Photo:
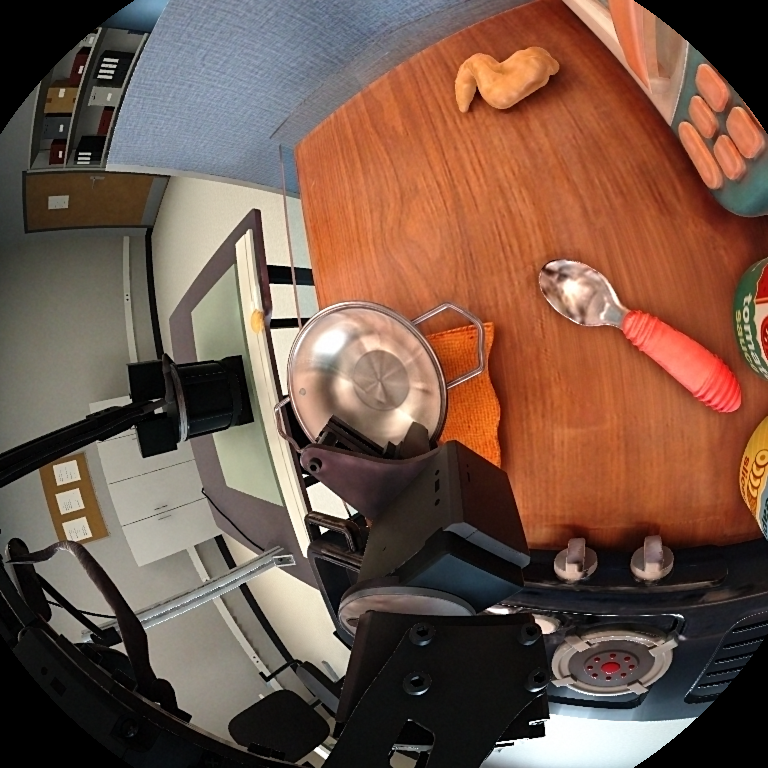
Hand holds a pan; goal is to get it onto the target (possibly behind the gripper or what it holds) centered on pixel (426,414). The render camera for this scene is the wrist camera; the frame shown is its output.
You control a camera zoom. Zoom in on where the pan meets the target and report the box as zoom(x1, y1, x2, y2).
zoom(150, 190, 580, 620)
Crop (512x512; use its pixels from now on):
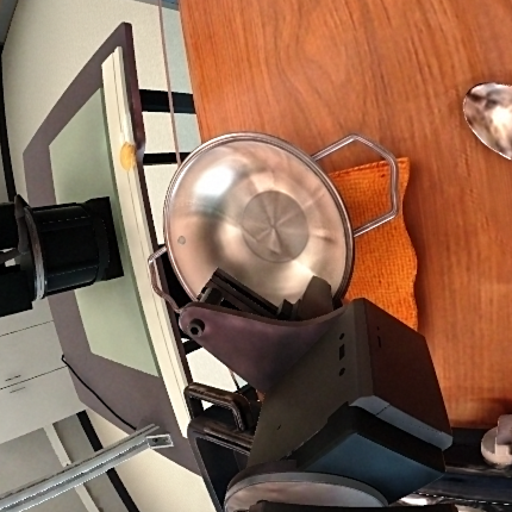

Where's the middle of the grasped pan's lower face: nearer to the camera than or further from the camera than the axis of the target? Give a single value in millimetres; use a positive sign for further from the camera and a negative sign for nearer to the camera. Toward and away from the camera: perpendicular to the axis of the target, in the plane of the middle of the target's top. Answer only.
6.5

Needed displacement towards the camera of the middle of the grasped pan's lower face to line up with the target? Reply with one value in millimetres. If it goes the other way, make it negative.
6.5

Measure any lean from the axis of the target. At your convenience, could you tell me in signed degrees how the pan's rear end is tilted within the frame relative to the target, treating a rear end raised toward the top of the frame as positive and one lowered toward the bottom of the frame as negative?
-9°

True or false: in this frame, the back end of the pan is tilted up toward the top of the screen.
False

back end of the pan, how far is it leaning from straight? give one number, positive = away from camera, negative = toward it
-11°

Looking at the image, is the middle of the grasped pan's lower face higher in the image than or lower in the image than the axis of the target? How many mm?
Higher, 29.7 mm
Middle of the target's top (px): [329, 267]
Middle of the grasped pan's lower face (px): [275, 227]
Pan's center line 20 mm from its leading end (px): [256, 237]
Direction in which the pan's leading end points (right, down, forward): [0.42, -0.25, 0.87]
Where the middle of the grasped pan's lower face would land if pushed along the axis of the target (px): [303, 220]
